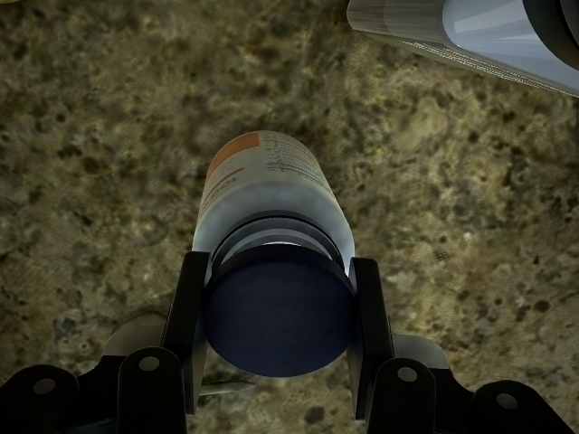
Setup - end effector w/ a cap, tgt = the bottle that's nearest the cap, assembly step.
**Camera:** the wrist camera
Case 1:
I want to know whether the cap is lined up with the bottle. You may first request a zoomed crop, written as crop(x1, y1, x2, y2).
crop(180, 200, 400, 420)
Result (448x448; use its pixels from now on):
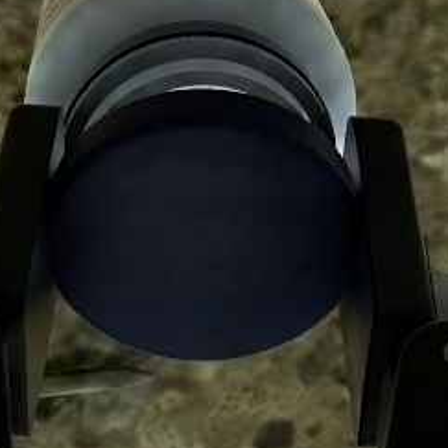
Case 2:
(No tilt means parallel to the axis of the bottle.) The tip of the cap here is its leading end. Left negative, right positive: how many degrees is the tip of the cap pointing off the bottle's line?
5.7°
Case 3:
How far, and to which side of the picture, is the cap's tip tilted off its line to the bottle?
5.7° to the right
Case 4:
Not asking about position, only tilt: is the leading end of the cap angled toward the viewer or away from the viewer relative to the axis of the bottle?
Toward
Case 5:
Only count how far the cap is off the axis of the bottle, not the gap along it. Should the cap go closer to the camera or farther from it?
Farther
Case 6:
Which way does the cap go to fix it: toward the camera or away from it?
Away from the camera, 0.7 mm.
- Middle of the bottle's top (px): [200, 187]
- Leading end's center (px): [203, 216]
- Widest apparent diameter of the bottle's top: 251 px
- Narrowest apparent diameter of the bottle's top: 225 px
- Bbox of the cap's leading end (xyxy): [48, 87, 358, 329]
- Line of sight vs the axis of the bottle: 26.5°
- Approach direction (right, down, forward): [-0.08, -0.33, 0.94]
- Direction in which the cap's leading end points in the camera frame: [0.00, -0.52, 0.86]
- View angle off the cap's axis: 39.5°
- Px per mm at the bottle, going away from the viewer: 6.8
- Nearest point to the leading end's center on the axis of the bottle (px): [205, 220]
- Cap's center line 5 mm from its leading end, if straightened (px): [205, 235]
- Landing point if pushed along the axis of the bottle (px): [198, 183]
